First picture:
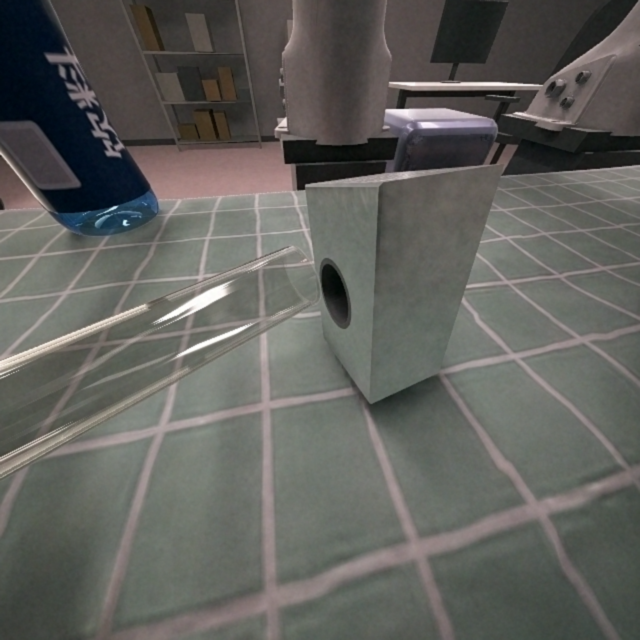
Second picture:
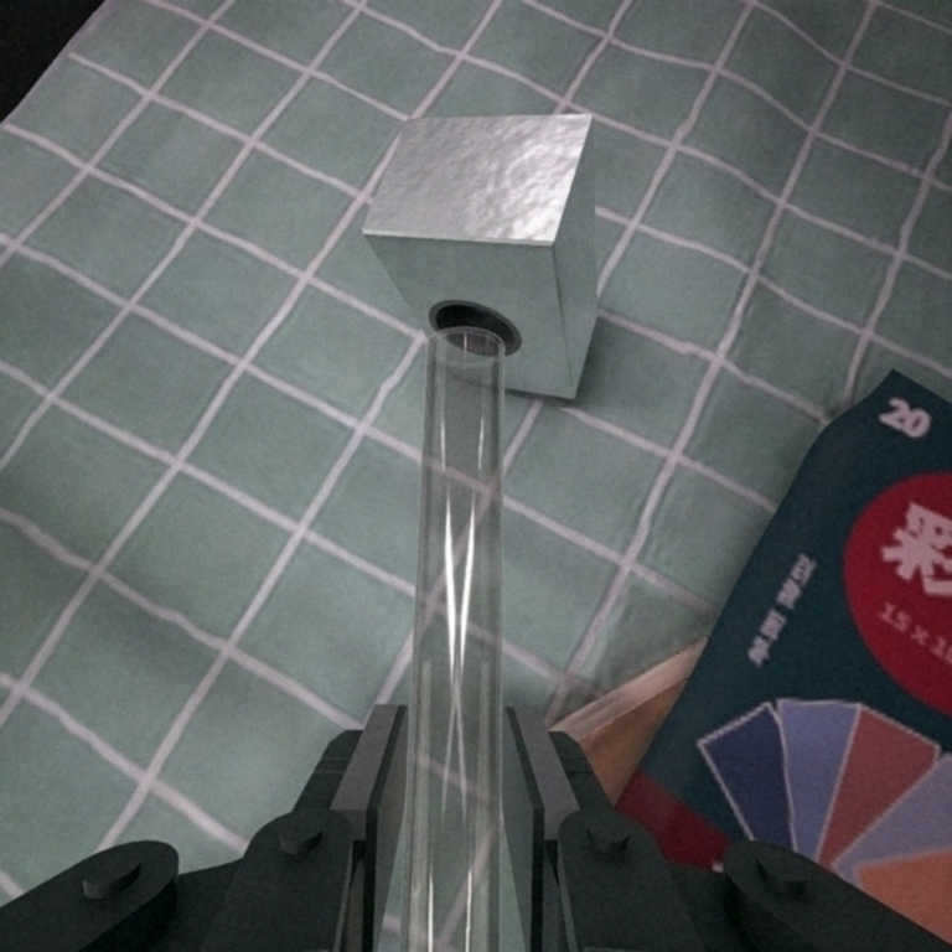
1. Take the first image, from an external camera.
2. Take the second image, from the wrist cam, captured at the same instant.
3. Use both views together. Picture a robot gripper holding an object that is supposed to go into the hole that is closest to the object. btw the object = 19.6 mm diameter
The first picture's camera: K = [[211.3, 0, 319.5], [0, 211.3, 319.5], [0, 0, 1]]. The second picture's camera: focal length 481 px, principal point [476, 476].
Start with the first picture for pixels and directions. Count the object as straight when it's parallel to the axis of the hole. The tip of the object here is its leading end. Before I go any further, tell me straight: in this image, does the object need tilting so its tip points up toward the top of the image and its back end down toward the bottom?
No

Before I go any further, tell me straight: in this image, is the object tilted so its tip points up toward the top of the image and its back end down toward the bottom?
Yes

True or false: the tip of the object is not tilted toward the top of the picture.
False

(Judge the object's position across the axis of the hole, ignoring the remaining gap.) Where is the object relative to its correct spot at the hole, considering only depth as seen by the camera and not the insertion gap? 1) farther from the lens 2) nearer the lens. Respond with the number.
2

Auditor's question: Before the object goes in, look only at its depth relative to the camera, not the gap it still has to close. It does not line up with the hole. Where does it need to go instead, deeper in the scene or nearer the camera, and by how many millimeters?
Deeper in the scene, 9.4 mm

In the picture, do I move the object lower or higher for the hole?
Move it lower in the picture.

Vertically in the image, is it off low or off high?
High

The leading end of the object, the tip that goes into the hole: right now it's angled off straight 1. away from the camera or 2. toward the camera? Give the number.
1

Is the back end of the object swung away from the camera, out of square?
No

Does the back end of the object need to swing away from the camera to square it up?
Yes
